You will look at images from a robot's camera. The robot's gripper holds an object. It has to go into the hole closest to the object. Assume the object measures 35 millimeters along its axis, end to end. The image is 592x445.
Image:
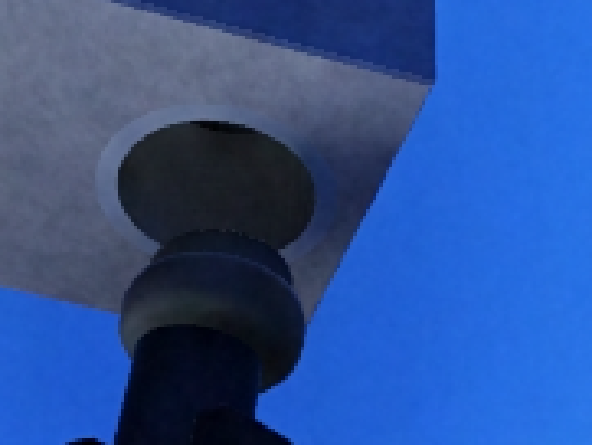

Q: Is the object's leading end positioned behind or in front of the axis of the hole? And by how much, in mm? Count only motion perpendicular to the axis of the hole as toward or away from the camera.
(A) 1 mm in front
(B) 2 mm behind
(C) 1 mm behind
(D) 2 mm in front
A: B
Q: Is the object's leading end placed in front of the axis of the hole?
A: No
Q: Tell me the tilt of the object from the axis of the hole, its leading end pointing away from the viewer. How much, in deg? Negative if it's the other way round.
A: -0.5
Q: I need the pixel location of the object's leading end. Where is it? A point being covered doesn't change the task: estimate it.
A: [222, 269]
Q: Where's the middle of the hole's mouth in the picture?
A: [216, 194]
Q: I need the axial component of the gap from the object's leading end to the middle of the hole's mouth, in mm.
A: 9 mm
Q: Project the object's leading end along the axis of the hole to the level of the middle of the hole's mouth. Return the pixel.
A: [228, 209]
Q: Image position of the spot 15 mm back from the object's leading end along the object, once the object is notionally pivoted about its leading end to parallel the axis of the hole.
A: [209, 383]
